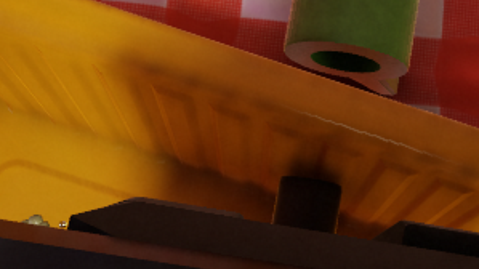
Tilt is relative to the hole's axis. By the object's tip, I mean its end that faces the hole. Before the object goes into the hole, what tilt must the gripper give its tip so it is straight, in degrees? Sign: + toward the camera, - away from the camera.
+4°
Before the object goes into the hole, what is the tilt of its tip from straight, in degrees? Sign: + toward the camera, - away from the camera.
-4°
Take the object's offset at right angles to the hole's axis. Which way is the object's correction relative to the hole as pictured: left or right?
Right
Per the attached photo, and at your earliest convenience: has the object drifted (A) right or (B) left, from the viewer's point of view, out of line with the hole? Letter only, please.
B
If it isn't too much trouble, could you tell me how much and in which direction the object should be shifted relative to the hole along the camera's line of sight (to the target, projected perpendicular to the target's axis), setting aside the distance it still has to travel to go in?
6 mm toward the camera
